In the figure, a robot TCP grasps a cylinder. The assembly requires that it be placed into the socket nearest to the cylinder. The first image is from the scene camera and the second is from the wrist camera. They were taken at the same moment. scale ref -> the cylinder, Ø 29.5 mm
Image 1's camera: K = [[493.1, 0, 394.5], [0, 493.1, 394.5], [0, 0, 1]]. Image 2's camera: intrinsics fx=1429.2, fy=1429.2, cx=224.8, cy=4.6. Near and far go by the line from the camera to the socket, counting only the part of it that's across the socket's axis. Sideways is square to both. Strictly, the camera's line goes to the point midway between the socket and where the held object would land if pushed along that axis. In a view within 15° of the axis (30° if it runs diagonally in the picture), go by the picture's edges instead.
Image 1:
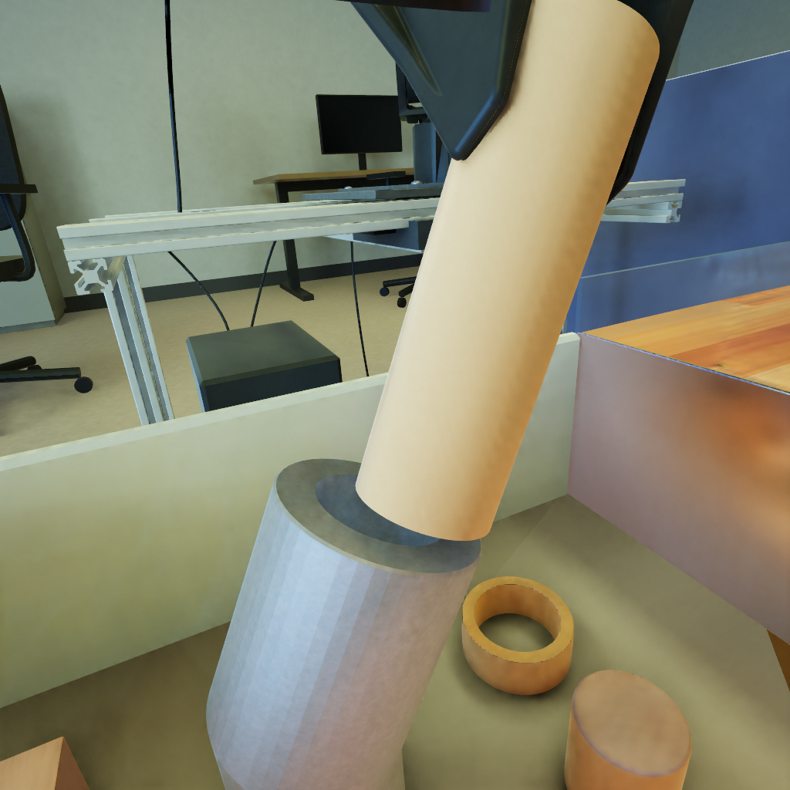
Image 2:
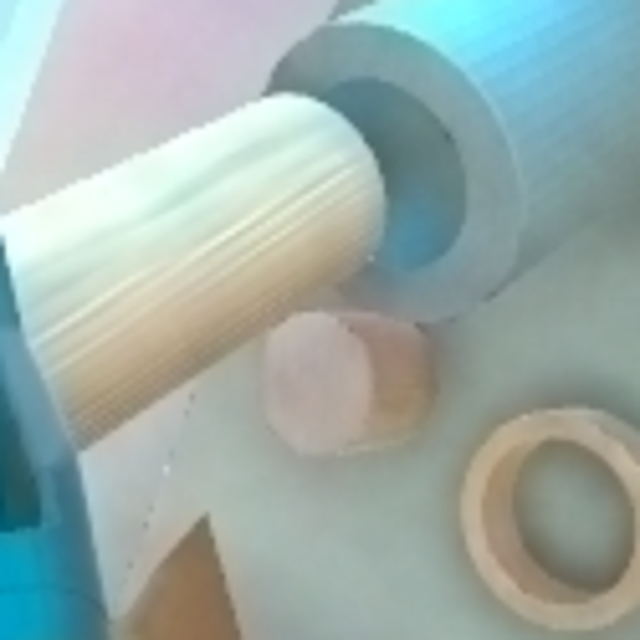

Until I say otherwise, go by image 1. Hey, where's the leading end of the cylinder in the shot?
(422, 502)

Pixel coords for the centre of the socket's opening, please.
(380, 506)

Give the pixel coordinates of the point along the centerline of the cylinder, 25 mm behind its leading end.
(459, 391)

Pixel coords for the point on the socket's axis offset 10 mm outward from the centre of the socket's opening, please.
(394, 466)

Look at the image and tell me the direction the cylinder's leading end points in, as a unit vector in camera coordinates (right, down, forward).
[-0.28, 0.94, 0.18]

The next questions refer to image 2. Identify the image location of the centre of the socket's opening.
(380, 174)

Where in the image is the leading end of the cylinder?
(303, 187)

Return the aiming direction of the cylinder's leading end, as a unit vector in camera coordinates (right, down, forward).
[0.61, -0.22, 0.76]

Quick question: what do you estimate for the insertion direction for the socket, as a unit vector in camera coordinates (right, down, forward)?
[0.64, -0.24, 0.73]

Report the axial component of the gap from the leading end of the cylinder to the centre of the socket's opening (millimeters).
7

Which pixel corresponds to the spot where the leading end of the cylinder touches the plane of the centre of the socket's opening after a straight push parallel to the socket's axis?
(329, 173)

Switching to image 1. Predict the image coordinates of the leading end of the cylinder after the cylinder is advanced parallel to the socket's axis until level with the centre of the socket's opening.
(412, 529)

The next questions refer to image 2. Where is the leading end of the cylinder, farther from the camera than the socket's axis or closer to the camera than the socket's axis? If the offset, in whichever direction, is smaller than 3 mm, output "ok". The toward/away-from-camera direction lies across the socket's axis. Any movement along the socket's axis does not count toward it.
Farther

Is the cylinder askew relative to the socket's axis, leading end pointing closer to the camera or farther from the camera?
Farther

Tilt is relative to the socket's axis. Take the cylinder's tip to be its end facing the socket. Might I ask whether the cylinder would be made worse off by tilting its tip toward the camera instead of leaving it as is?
No

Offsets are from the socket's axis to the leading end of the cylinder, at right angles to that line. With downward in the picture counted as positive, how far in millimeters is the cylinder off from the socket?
-4 mm

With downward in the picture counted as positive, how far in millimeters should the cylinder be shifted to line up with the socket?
+4 mm

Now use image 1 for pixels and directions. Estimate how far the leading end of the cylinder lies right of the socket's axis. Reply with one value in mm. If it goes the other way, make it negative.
8

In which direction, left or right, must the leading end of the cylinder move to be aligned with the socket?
Left
